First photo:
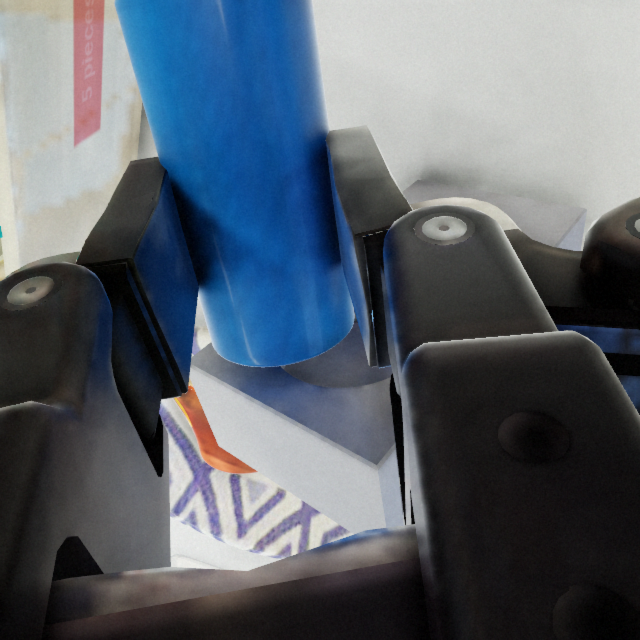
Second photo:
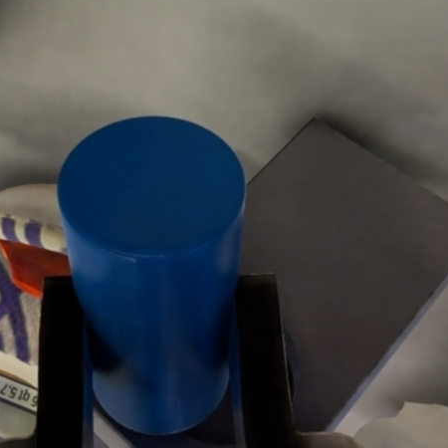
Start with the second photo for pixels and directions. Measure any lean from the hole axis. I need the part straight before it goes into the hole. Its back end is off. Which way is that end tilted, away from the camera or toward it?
Away from the camera.
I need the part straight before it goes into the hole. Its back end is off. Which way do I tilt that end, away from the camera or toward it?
Toward the camera.
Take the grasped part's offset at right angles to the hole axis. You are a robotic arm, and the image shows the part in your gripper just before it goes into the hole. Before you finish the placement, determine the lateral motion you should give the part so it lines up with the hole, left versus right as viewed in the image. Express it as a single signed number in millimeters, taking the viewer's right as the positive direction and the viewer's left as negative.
+13.1 mm
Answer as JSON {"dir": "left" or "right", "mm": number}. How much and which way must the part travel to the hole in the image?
{"dir": "right", "mm": 13.1}
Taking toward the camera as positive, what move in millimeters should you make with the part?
-3.0 mm
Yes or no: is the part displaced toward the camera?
Yes
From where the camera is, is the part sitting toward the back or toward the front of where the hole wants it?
front
